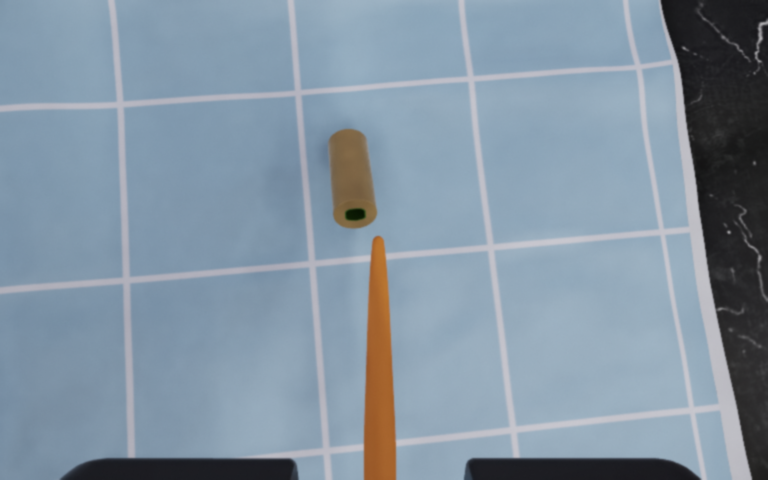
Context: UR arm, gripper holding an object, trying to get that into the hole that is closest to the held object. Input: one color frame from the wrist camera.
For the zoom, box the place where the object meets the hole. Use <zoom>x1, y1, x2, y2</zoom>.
<zoom>310, 200, 440, 330</zoom>
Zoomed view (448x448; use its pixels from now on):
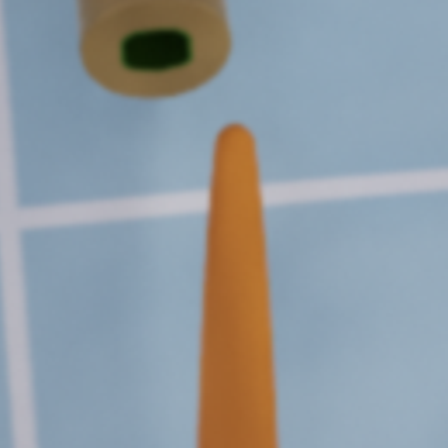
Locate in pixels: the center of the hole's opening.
(156, 51)
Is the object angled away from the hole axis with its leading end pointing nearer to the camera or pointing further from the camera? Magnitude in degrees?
Nearer, 3 deg
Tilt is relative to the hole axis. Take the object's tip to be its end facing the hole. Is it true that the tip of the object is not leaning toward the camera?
No
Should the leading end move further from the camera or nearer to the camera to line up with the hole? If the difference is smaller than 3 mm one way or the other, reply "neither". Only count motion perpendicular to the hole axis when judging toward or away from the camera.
Nearer
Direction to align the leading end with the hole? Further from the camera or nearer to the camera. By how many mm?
Nearer, 6 mm
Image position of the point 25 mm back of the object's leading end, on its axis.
(236, 334)
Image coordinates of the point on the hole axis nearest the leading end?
(161, 99)
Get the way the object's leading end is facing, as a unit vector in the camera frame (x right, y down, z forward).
[-0.01, -0.83, 0.56]
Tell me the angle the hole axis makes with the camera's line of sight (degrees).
50 deg
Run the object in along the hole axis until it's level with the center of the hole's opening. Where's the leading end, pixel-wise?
(228, 78)
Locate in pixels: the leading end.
(234, 126)
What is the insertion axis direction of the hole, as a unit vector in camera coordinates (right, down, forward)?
[-0.11, -0.78, 0.61]
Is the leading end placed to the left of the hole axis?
No
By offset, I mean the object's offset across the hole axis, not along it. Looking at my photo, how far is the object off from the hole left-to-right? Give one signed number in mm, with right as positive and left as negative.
+7 mm
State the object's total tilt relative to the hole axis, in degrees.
7 deg
